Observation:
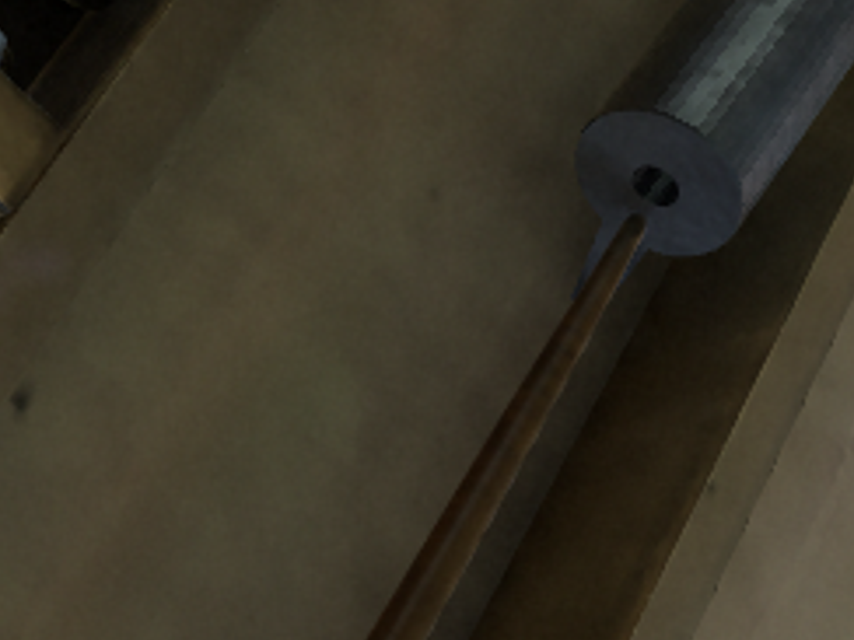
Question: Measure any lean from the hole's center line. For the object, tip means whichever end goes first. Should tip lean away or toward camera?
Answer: toward

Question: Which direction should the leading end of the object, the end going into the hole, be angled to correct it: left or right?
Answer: right

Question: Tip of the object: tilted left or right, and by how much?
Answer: Left by 5.1°

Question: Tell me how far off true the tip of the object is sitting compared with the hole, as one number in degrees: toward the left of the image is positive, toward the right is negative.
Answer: 5.1°

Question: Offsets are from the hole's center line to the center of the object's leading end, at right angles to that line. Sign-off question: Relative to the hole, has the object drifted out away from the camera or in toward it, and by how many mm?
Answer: Out away from the camera, 3.7 mm

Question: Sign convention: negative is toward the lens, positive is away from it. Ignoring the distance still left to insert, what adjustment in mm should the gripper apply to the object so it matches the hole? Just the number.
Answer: -3.7

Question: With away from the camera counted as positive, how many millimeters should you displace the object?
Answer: -3.7 mm
